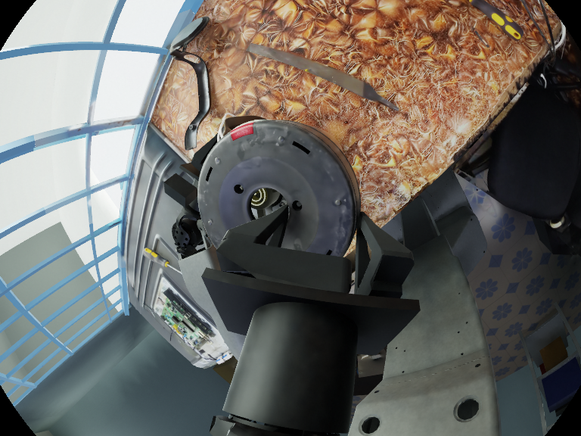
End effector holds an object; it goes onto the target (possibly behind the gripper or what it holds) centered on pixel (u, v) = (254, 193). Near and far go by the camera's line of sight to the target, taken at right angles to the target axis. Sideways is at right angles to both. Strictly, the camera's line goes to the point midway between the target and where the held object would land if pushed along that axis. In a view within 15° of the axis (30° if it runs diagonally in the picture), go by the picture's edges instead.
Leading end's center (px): (277, 202)
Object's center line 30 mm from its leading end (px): (264, 213)
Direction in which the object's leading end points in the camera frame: [0.33, -0.34, 0.88]
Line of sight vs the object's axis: 28 deg
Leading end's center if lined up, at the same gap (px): (249, 197)
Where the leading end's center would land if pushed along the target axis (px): (282, 199)
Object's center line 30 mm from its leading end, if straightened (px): (262, 214)
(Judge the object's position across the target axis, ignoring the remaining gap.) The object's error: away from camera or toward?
Toward the camera.
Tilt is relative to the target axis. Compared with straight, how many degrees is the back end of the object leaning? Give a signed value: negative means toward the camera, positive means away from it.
-4°
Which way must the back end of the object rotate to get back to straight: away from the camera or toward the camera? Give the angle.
Away from the camera, 4°
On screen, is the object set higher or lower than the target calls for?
lower
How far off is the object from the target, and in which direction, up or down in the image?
19.9 mm down
